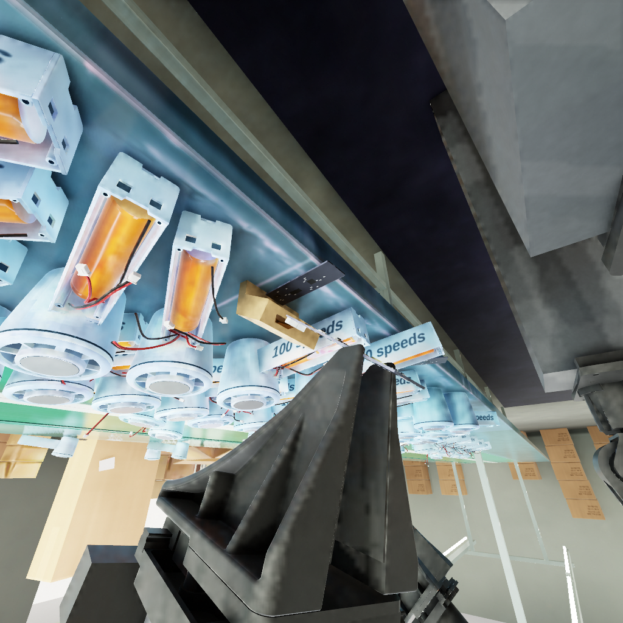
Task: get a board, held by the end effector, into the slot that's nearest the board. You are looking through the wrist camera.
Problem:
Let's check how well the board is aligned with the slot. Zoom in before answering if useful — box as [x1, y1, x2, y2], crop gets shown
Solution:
[230, 270, 370, 410]
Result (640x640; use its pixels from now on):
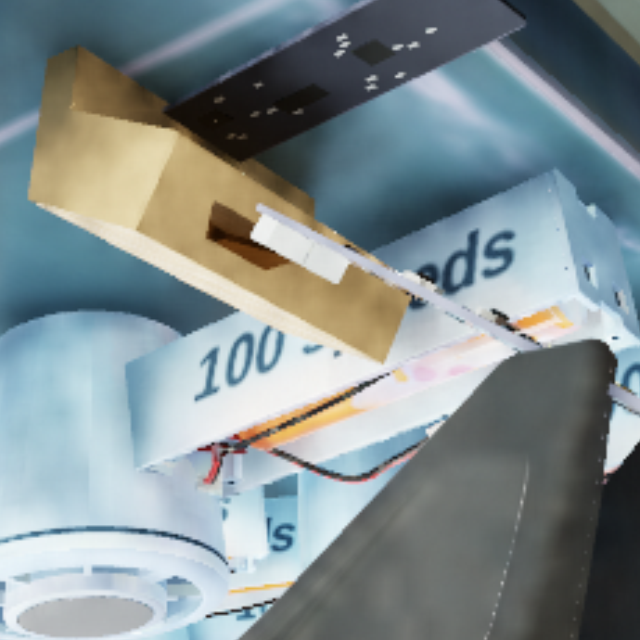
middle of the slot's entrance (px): (253, 243)
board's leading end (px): (302, 246)
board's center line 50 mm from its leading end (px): (505, 357)
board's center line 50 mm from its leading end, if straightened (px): (604, 326)
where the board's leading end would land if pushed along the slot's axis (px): (248, 232)
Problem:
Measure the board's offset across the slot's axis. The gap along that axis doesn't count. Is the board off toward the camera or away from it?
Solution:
toward
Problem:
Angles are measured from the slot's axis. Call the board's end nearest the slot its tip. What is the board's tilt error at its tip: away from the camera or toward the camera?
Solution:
The tip is off by 17° away from the camera.
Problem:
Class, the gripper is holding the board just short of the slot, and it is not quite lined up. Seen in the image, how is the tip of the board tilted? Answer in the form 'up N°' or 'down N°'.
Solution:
up 7°
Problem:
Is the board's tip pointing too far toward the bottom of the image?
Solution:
No
